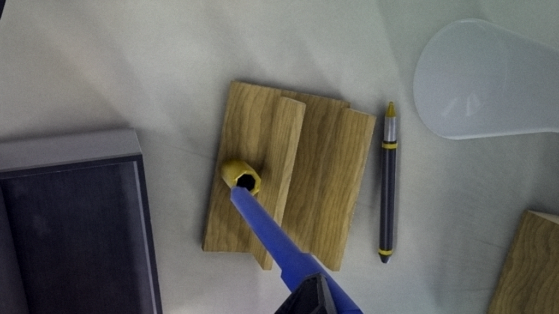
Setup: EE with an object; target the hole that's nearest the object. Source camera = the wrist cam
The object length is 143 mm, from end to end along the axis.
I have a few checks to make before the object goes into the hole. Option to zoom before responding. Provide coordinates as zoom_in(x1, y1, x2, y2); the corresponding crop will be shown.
zoom_in(180, 140, 280, 240)
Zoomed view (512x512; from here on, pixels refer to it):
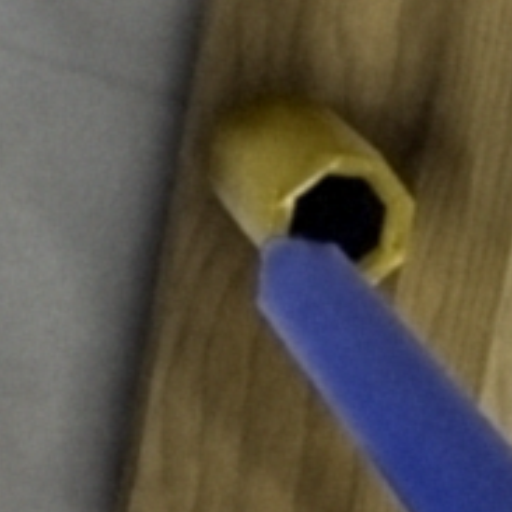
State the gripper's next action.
Shift the object 10.3 mm right and 2.0 mm down in the image. Then push it straight in.
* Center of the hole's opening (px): (340, 225)
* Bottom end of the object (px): (272, 244)
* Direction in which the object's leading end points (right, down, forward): [-0.33, -0.24, 0.91]
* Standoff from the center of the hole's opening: 9.2 mm
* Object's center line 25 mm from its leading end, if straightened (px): (337, 323)
